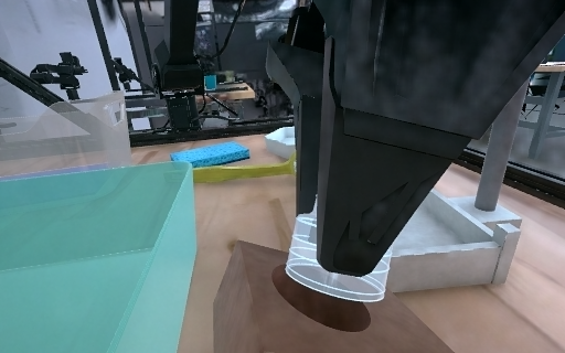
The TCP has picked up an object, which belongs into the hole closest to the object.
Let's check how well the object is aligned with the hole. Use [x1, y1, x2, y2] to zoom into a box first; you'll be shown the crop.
[240, 173, 420, 353]
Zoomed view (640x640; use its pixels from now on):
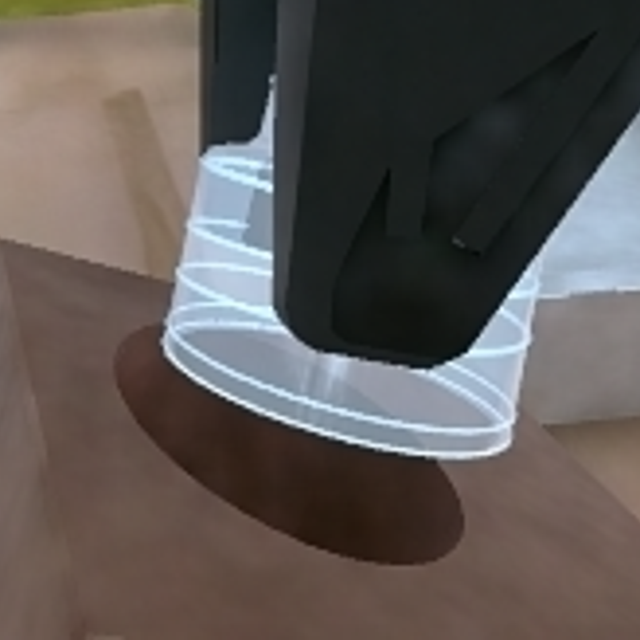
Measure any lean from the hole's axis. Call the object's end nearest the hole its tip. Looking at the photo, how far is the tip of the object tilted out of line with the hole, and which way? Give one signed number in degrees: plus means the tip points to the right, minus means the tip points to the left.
12°
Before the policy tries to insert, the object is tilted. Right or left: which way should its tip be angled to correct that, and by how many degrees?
Left, 12 degrees
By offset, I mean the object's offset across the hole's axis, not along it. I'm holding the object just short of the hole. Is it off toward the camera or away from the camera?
It's off away from the camera.
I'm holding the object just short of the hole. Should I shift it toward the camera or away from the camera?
I should shift it toward the camera.
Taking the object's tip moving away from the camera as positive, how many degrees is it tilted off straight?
-7°
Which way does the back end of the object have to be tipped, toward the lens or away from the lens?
Toward the lens
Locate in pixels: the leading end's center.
(330, 382)
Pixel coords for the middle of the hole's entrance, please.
(285, 425)
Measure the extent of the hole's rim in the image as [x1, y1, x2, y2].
[113, 323, 463, 564]
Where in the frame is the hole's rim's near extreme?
(244, 513)
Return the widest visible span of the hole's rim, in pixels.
392
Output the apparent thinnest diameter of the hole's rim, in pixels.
164
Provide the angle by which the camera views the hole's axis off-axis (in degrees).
66
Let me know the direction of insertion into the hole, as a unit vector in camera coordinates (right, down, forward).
[-0.36, 0.93, 0.10]
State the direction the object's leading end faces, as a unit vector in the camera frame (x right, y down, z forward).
[-0.21, 0.98, -0.07]
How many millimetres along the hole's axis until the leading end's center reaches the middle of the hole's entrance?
3.9 mm
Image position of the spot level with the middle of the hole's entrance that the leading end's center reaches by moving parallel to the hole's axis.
(311, 425)
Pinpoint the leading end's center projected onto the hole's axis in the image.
(303, 381)
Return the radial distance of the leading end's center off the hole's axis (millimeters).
3.0
